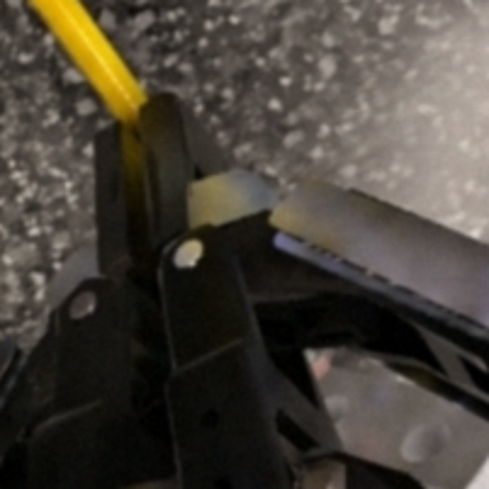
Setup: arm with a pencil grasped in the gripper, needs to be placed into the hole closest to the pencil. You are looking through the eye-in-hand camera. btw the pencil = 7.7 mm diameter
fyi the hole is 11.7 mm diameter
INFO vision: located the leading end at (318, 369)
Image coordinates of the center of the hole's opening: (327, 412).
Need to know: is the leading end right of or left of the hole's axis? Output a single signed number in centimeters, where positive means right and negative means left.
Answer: 0.4

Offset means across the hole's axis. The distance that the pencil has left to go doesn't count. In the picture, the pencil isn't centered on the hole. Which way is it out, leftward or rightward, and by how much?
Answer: Rightward, 4 mm

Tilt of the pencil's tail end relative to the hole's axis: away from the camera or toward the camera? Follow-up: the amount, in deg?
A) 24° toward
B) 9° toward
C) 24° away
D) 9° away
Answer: B

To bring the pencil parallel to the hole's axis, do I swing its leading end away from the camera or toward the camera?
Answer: Toward

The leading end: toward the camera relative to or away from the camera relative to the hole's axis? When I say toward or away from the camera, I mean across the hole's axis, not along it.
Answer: Toward

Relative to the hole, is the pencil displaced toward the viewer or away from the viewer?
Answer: Toward the viewer

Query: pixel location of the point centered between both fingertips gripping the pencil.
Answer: (163, 146)

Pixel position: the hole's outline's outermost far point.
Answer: (320, 402)

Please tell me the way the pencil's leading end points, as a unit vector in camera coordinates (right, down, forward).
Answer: [0.54, 0.70, 0.47]

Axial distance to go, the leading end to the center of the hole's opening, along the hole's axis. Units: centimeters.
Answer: 1.4 cm

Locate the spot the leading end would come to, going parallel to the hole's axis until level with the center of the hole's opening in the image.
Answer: (345, 408)
